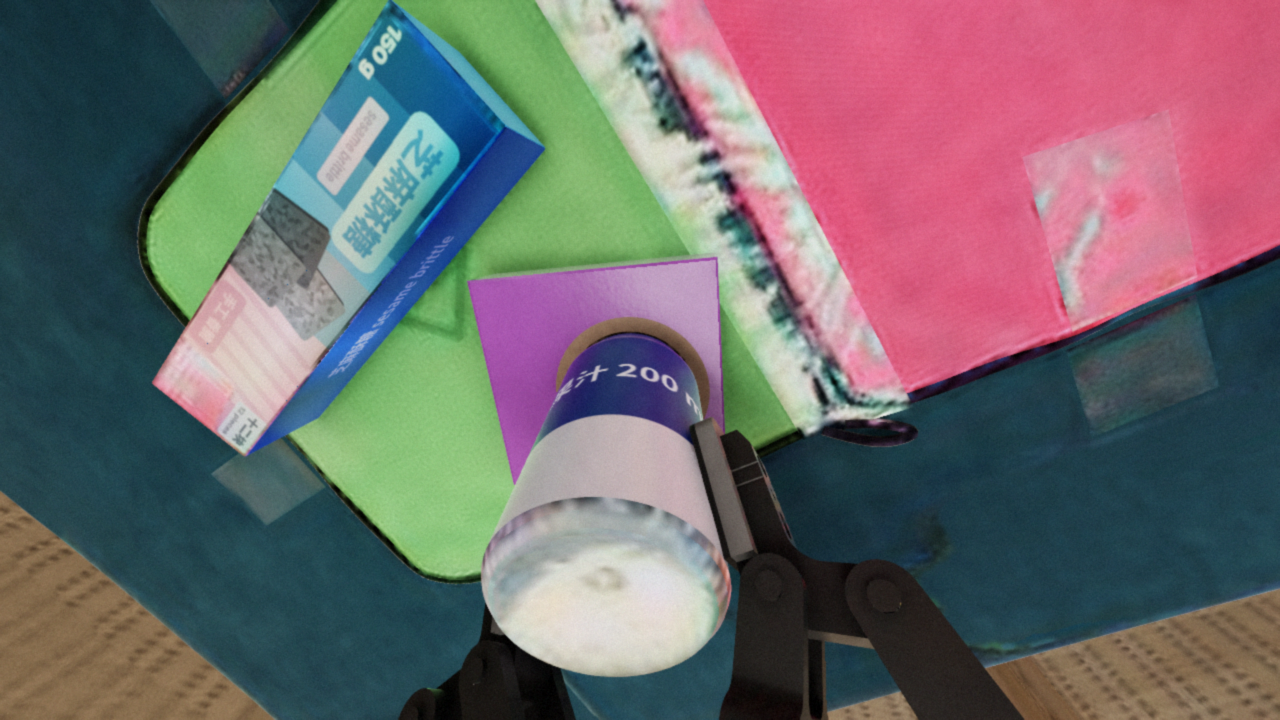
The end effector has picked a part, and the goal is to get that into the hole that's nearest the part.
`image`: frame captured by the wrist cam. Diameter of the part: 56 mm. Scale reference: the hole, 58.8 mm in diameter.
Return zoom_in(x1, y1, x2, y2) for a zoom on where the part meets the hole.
zoom_in(410, 110, 890, 590)
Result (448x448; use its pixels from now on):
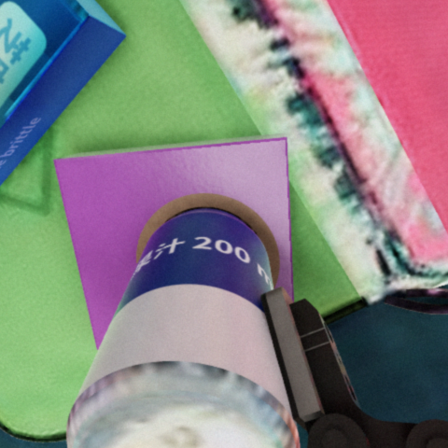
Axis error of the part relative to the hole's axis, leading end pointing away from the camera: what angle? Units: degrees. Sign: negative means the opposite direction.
-6
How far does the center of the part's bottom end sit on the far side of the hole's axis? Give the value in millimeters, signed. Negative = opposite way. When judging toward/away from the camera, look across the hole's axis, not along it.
-8
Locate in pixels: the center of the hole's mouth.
(206, 264)
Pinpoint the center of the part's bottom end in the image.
(207, 257)
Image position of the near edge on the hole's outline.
(224, 209)
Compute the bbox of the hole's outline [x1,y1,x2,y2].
[149, 206, 266, 315]
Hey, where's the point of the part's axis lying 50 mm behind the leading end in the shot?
(198, 327)
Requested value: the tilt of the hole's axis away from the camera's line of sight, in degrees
24°
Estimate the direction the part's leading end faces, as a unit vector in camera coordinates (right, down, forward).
[0.05, -0.43, 0.90]
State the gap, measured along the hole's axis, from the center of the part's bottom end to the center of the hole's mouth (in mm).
10 mm
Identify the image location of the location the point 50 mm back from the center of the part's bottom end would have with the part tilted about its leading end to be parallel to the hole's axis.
(189, 311)
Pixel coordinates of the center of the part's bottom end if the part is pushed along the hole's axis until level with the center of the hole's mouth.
(209, 249)
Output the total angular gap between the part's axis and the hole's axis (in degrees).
8°
